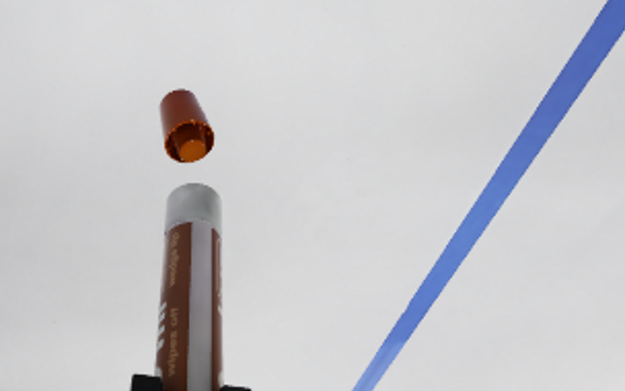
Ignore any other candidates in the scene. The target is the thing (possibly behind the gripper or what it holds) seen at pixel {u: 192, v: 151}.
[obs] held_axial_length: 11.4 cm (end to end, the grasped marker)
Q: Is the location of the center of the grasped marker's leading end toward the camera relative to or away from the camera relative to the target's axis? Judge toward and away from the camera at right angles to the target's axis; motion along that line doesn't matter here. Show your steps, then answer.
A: Leading end at (194, 204), target at (192, 151)
Gap along the axis ≈ 31.8 mm
Pushed straight on, it lands at (175, 143)
Its miss has a component of 13.1 px toward the camera
Scale that way ≈ 2.34 px/mm
Offset = 13.1 / 2.34 = 5.6 mm
So: toward

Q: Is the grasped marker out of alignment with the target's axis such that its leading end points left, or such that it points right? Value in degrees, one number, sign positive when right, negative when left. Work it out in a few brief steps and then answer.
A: Leading end at (194, 204)
50 mm back along its center line: (190, 330)
If it were straight, that would be at (232, 329)
The difference has a component of 40.0 px left
At about 3.81 px/mm, that's 40.0 / 3.81 = 10.5 mm
Its tail end leans asin(10.5 / 50) = 12° that way, so its leading end points right
So: +12

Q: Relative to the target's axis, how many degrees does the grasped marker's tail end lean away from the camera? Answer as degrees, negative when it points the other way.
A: -4
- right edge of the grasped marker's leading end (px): (221, 199)
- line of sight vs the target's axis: 38°
